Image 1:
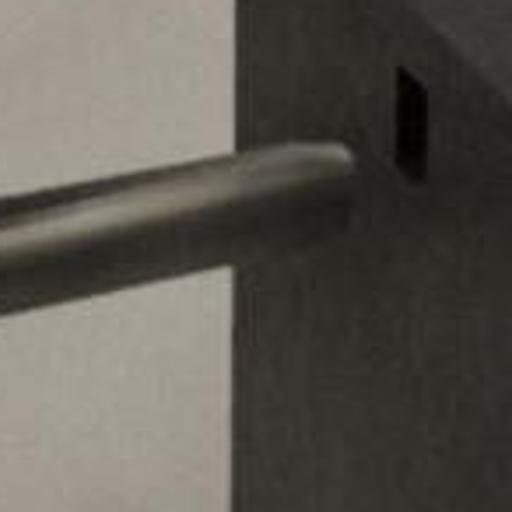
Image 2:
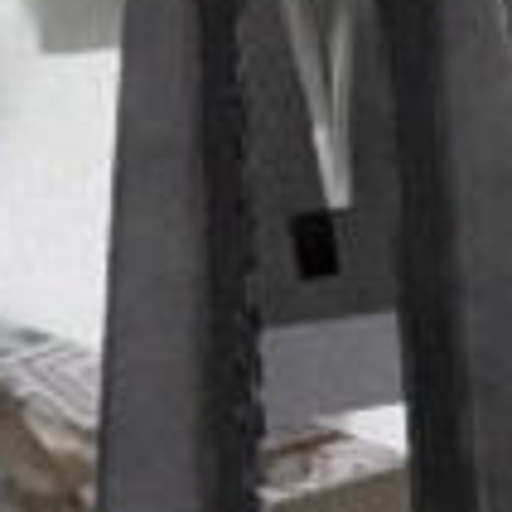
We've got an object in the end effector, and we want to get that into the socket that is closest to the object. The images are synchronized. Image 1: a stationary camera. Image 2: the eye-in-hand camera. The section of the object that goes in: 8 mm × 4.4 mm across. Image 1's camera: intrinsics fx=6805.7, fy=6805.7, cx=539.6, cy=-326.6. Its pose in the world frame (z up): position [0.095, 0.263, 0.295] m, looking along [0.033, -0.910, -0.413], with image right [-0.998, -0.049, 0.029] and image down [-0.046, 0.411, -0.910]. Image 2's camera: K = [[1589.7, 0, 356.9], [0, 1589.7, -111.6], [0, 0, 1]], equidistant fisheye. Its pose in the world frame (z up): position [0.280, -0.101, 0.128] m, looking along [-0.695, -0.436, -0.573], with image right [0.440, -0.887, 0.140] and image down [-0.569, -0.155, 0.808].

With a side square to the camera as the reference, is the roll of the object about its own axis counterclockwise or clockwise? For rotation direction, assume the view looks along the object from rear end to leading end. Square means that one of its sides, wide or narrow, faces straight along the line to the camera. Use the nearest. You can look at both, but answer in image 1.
clockwise
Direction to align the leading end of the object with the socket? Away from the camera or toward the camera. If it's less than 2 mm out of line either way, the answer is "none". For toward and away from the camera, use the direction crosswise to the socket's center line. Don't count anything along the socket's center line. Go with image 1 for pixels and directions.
toward
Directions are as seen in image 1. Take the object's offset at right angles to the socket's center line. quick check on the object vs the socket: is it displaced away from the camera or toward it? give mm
away from the camera, 7 mm
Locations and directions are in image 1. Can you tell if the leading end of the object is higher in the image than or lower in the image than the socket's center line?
lower
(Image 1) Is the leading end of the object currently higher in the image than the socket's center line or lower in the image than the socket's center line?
lower
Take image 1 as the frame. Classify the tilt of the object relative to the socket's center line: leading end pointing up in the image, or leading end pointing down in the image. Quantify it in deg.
0°
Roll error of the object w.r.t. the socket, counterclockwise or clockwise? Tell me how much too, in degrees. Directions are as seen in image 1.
clockwise, 4°
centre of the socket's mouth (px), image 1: x=411, y=129
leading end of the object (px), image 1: x=346, y=185
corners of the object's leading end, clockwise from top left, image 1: x=341, y=139, x=355, y=156, x=352, y=232, x=338, y=214
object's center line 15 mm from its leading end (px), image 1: x=163, y=224
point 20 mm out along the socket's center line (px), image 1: x=165, y=180
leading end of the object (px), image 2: x=337, y=184
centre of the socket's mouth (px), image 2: x=313, y=244
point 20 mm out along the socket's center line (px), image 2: x=300, y=177
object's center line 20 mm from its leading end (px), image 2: x=330, y=109
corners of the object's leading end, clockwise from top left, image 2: x=325, y=160, x=346, y=159, x=350, y=208, x=329, y=210
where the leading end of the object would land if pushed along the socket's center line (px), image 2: x=339, y=195
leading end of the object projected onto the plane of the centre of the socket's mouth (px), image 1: x=386, y=177
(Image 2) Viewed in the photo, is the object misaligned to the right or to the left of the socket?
Right
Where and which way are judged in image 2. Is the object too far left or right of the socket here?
right
